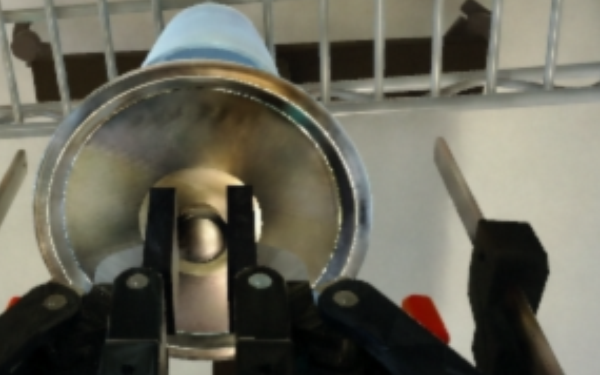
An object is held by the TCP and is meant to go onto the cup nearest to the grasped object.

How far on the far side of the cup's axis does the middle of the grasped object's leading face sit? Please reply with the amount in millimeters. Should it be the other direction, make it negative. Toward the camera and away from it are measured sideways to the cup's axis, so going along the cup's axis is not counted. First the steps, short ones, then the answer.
Leading end at (200, 216), cup at (205, 124)
Gap along the axis ≈ 7.1 mm
Pushed straight on, it lands at (201, 204)
Its miss has a component of 80.0 px further from the camera
Scale that way ≈ 2.98 px/mm
Offset = 80.0 / 2.98 = 26.8 mm
So: 26.8
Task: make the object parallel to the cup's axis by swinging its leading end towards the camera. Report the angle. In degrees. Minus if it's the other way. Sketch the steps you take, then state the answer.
If it were straight, the object would be seen about 32° from end-on
It's seen about 27° from end-on
Its back end leans 32 - 27 = 5° nearer to the camera, so its leading end points further from the camera
So: 5
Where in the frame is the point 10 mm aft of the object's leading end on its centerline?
(199, 232)
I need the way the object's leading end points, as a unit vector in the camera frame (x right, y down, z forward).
[0.06, -0.35, 0.93]
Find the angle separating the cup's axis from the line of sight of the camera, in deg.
25
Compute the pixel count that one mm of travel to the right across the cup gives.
3.5
